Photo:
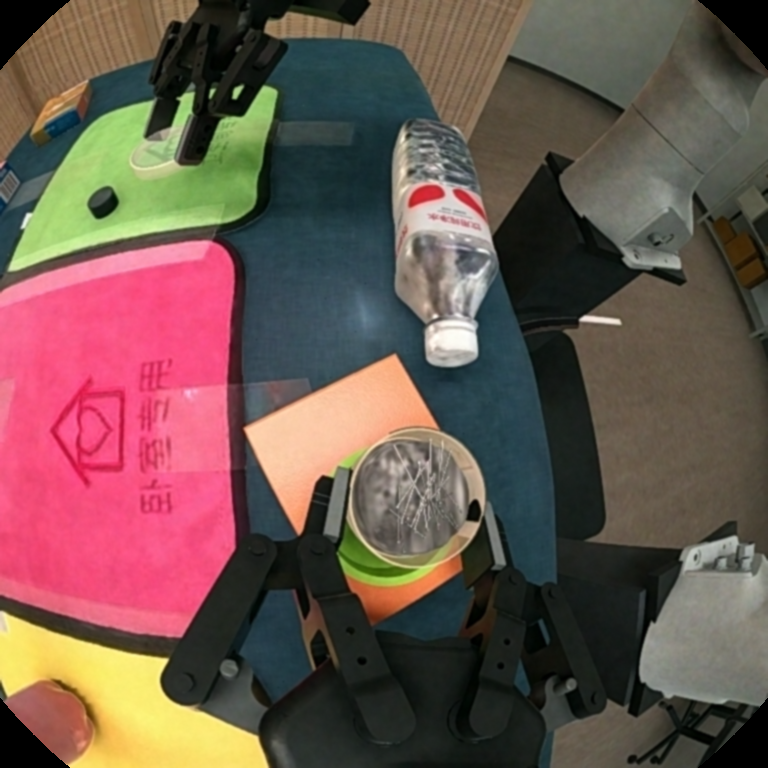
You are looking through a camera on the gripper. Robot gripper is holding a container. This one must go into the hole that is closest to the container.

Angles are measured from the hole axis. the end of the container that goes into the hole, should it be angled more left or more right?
right
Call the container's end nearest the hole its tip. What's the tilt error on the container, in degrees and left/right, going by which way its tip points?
2° left
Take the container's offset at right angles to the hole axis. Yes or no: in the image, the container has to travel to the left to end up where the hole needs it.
Yes
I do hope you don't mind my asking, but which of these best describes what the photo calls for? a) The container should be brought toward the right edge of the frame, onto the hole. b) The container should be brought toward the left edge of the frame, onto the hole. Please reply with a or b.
b
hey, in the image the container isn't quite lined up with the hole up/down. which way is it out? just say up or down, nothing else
up
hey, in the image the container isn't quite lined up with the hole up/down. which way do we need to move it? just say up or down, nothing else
down
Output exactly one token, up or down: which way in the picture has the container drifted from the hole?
up
